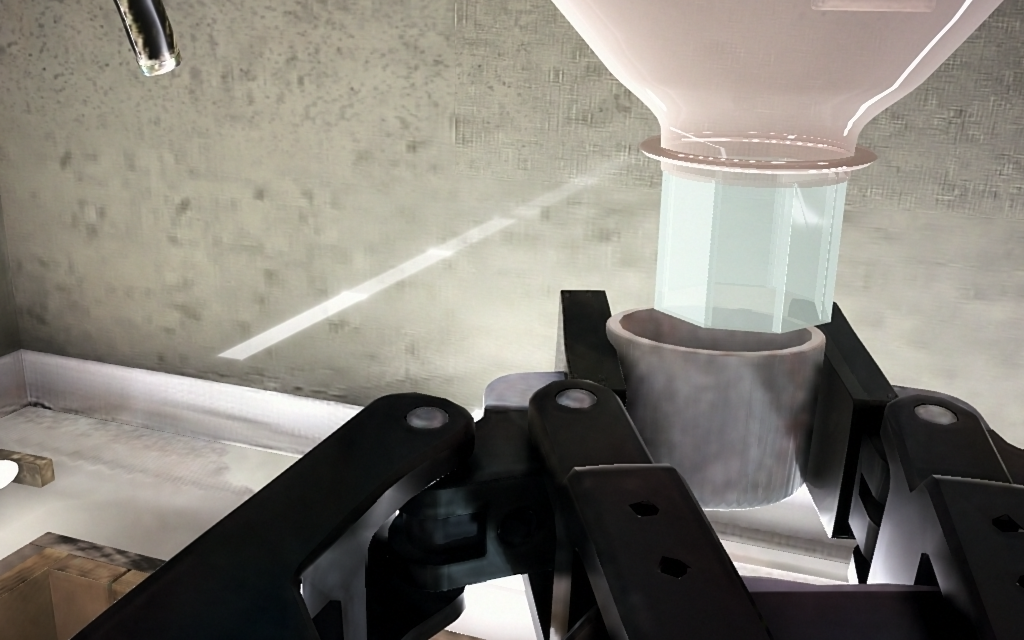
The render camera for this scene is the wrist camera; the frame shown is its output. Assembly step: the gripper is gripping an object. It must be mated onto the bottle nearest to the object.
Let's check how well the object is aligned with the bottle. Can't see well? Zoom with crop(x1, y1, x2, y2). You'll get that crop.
crop(440, 170, 870, 600)
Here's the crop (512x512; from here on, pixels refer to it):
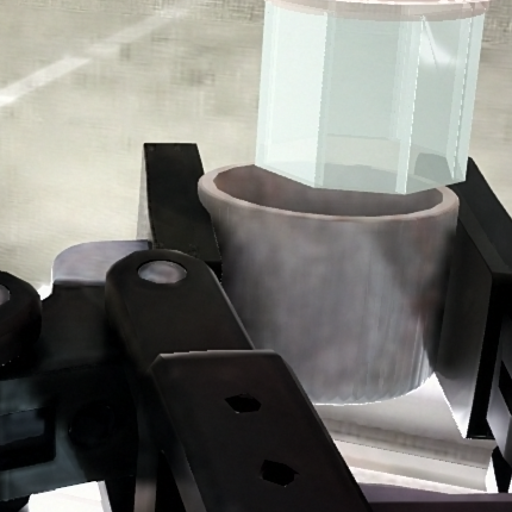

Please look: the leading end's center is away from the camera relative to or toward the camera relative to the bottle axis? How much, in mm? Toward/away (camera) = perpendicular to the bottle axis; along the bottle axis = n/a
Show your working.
Leading end at [326, 185], bottle at [357, 160]
Gap along the axis ≈ 2.8 mm
Pushed straight on, it lands at [328, 163]
Its miss has a component of 5.3 px toward the camera
Scale that way ≈ 2.23 px/mm
Offset = 5.3 / 2.23 = 2.4 mm
So: 2.4 mm toward

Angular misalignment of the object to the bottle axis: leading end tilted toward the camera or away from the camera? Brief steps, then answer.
Leading end at [326, 185]
20 mm back along its center line: [313, 335]
If it were straight, that would be at [314, 331]
The difference has a component of 4.3 px toward the camera
At about 3.18 px/mm, that's 4.3 / 3.18 = 1.4 mm
Its back end leans asin(1.4 / 20) = 4° that way, so its leading end points away from the camera
So: Away
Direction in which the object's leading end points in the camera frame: [0.04, -0.97, -0.24]
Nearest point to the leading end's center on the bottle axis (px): [355, 182]
